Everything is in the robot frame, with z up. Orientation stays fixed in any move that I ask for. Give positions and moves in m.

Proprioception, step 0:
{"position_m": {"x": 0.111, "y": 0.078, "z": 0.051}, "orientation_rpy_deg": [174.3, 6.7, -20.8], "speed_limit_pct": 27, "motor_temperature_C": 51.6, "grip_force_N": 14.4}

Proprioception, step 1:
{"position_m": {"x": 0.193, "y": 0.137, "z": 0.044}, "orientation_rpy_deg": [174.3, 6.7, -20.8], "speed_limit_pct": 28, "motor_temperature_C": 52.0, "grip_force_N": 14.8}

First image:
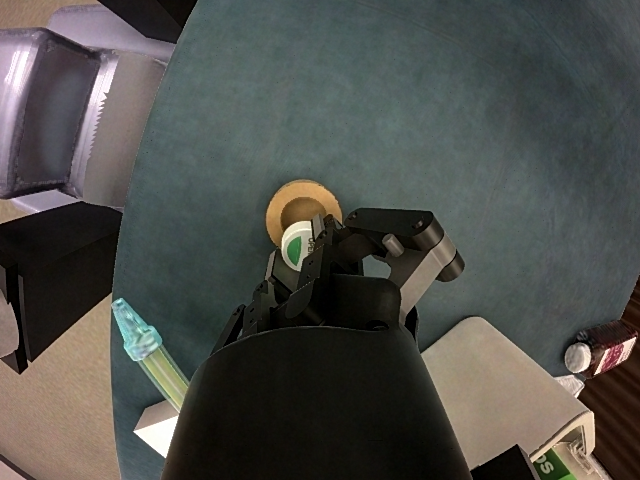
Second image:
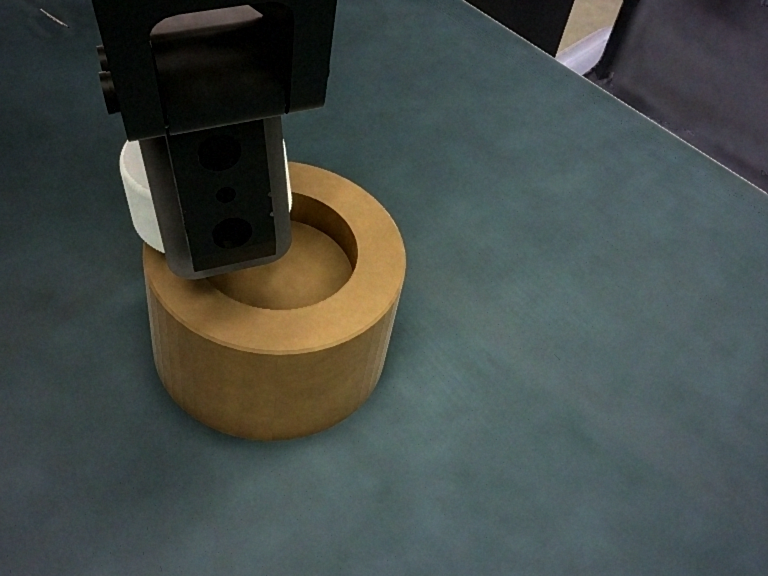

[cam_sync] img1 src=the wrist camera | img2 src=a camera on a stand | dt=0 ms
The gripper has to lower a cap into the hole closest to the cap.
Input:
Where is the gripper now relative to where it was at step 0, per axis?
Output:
{"x": 0.082, "y": 0.059, "z": -0.007}
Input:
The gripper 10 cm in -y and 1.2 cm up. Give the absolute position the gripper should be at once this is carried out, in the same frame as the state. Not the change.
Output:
{"x": 0.193, "y": 0.037, "z": 0.056}
